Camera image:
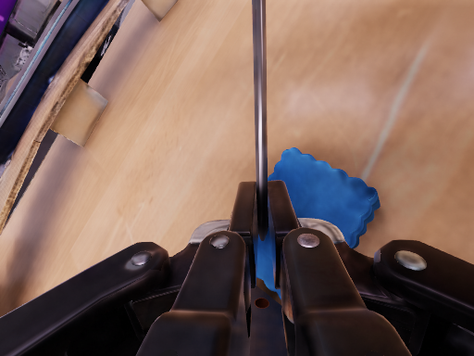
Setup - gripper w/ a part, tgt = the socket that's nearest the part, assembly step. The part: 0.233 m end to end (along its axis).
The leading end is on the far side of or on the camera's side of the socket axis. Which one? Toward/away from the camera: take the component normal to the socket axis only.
Camera's side
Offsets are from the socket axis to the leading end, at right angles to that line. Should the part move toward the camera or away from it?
away
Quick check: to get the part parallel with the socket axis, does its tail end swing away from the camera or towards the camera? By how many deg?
Away, 5°
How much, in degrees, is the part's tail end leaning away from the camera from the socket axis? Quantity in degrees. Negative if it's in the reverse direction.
-5
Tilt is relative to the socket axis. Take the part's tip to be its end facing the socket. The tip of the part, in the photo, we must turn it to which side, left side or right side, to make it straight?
left
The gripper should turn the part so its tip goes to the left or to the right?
So the tip goes to the left.
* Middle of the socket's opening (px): [261, 303]
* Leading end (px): [262, 240]
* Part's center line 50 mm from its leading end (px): [258, 117]
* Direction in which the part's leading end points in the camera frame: [0.06, 0.96, 0.26]
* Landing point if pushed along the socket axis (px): [261, 306]
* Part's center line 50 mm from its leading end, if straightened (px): [265, 117]
